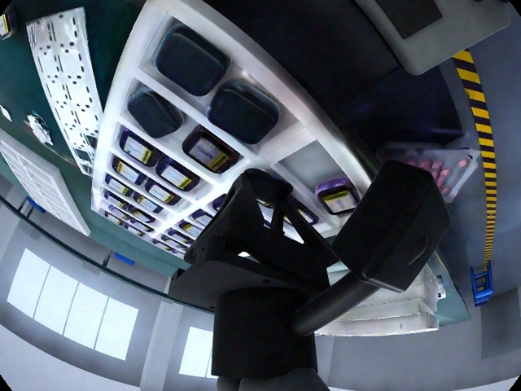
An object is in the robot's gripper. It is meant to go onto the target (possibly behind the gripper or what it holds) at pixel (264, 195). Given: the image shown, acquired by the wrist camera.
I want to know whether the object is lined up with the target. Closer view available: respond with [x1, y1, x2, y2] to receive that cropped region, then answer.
[210, 140, 310, 240]
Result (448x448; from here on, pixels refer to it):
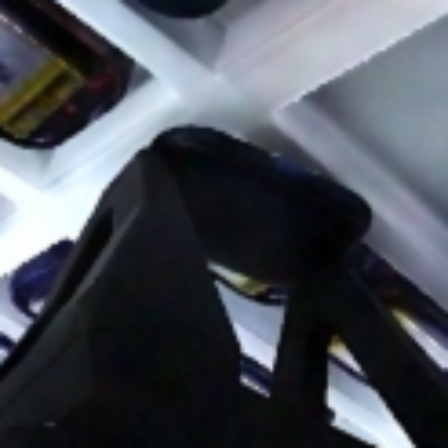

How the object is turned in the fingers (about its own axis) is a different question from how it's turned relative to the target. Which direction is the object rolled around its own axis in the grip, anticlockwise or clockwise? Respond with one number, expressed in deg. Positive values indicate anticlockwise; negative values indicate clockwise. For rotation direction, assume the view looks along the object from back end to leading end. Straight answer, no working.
+11

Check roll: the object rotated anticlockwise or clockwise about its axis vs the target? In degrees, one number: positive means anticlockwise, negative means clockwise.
+18

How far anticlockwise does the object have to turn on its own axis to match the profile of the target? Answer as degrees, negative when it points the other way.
-18

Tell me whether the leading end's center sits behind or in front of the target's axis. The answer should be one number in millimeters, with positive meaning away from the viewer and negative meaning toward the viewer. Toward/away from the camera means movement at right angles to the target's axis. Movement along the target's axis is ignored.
-19.0

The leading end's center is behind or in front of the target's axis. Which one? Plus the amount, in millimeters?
19.0 mm in front
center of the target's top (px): [244, 248]
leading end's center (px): [242, 209]
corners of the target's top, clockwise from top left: [154, 234], [239, 189], [335, 262], [249, 299]
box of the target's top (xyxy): [154, 189, 335, 299]
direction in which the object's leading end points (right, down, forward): [0.18, -0.82, 0.55]
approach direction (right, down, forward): [0.18, -0.80, 0.58]
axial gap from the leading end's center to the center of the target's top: 4.5 mm
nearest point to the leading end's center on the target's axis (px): [241, 265]
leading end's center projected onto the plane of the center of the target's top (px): [246, 192]
